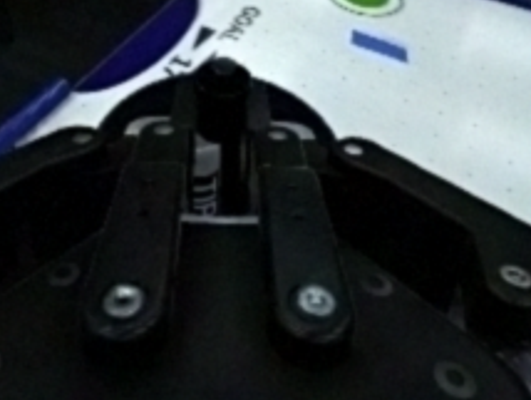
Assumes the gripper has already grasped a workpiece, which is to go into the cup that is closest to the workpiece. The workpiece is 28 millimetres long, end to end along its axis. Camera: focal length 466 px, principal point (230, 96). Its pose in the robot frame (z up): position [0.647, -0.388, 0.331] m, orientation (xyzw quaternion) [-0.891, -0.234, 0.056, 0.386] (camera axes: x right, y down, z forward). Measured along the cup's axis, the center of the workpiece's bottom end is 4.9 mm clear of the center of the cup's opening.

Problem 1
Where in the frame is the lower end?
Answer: (219, 127)

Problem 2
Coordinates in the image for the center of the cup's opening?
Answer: (218, 156)

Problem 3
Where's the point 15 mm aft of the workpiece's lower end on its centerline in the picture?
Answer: (221, 96)

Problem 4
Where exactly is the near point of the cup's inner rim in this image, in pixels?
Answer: (207, 278)

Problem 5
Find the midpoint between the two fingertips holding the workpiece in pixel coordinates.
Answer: (219, 108)

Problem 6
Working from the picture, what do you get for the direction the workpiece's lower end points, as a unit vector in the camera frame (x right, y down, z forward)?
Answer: [-0.07, 0.73, 0.68]

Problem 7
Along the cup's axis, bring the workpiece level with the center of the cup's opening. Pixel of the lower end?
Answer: (218, 137)

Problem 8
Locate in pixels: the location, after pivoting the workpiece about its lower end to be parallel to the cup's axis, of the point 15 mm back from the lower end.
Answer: (222, 96)

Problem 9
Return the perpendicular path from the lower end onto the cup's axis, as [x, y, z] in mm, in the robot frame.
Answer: [4.2, -7.5, 0.0]

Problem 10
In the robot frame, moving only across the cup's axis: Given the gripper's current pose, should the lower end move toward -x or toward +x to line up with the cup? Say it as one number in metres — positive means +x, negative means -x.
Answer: 0.004

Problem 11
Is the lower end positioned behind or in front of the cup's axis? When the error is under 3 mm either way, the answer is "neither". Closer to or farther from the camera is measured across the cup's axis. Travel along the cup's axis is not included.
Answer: behind

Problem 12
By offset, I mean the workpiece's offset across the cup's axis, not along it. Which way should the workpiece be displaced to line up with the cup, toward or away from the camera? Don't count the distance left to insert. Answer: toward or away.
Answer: toward

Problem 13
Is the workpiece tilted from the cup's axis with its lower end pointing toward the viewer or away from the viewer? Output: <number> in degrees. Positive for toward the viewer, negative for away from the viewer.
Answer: 1.1

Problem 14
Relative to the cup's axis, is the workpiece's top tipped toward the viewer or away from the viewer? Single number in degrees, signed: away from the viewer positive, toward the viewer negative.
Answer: 1.1

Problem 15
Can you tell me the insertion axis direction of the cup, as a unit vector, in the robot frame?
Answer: [0.00, 0.00, -1.00]

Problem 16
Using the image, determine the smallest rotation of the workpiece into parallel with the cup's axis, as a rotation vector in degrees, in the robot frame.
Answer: [1, 1, 0]
